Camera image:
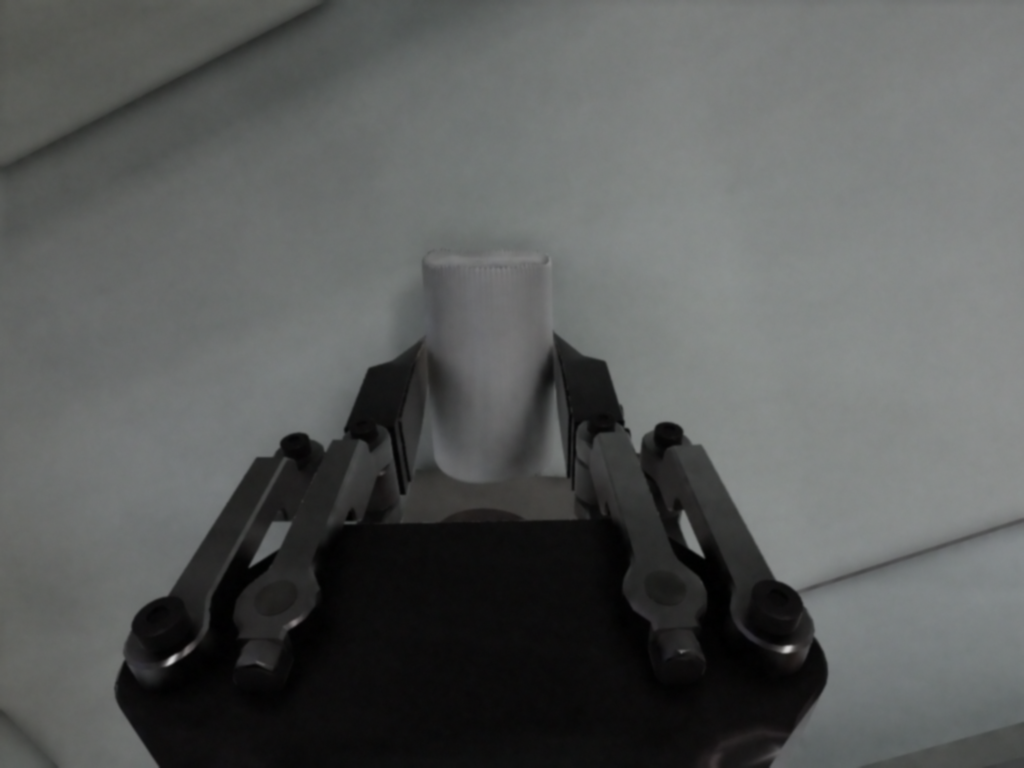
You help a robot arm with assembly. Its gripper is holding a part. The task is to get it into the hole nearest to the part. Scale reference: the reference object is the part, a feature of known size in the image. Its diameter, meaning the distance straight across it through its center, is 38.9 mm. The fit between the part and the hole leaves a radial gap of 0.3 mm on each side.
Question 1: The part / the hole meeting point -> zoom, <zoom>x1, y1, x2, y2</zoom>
<zoom>230, 170, 730, 670</zoom>
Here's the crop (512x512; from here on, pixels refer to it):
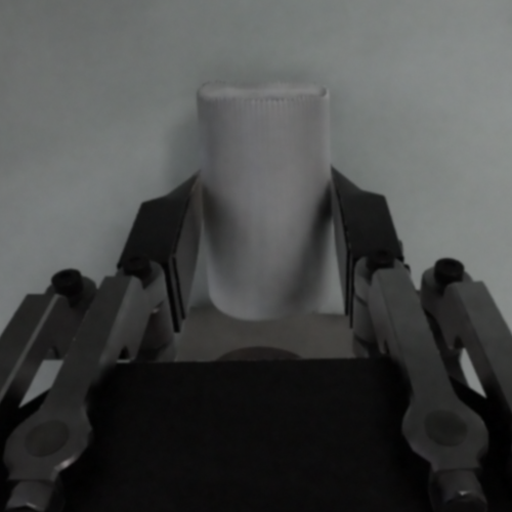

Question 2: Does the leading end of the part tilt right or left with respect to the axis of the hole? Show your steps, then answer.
Leading end at (270, 294)
50 mm back along its center line: (264, 134)
If it were straight, that would be at (282, 136)
The difference has a component of 18.6 px left
At about 3.57 px/mm, that's 18.6 / 3.57 = 5.2 mm
Its back end leans asin(5.2 / 50) = 6° that way, so its leading end points right
Answer: right

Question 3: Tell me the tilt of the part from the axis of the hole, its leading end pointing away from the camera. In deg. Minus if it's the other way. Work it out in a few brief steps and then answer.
If it were straight, the part would be seen about 61° from end-on
It's seen about 63° from end-on
Its back end leans 63 - 61 = 2° farther from the camera, so its leading end points closer to the camera
Answer: -2

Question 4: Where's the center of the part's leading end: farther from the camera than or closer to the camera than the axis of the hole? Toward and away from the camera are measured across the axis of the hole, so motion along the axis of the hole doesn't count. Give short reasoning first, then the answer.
Leading end at (270, 294), hole at (263, 380)
Gap along the axis ≈ 30.8 mm
Pushed straight in, it lands at (264, 377)
Its miss has a component of 3.8 px farther from the camera
Scale that way ≈ 1.88 px/mm
Offset = 3.8 / 1.88 = 2.0 mm
Answer: farther
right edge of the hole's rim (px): (324, 385)
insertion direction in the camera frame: [-0.08, 0.93, 0.36]
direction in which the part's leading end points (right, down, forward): [0.03, 0.94, 0.34]
